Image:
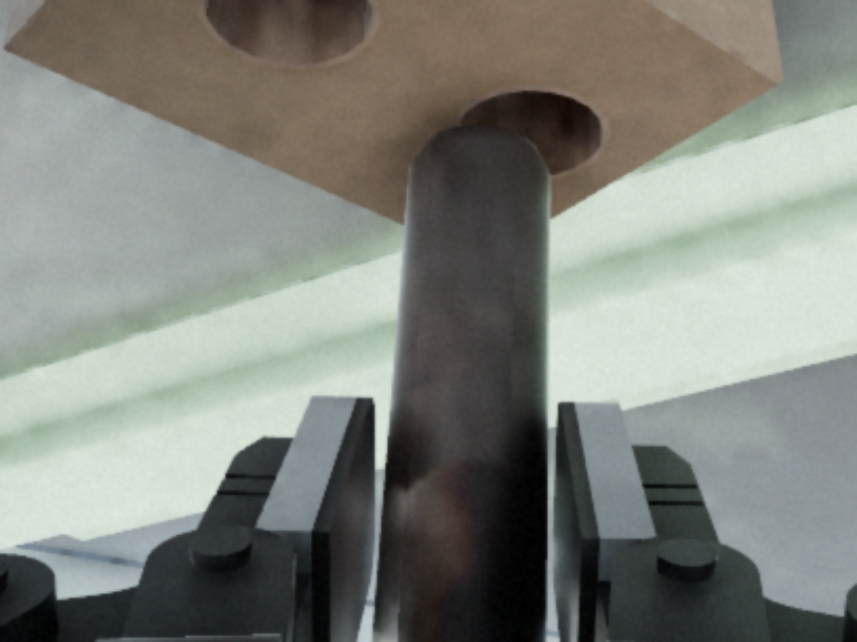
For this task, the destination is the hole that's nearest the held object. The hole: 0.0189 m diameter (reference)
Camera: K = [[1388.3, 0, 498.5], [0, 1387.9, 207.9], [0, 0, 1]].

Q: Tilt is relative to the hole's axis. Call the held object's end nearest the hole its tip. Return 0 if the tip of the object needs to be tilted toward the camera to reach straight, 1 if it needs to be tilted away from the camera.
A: 1

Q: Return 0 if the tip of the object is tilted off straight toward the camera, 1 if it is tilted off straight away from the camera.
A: 0

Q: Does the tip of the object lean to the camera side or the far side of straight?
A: It leans to the camera side, by 4.7°.

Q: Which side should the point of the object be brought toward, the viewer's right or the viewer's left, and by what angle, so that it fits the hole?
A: The viewer's left, 2.0°

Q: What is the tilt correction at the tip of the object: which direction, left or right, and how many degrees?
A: Left, 2.0°

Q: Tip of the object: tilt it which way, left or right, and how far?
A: 2.0° to the left

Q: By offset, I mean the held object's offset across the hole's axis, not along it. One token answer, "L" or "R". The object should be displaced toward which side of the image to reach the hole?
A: R

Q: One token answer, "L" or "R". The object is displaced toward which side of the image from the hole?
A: L

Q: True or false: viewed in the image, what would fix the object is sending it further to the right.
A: True
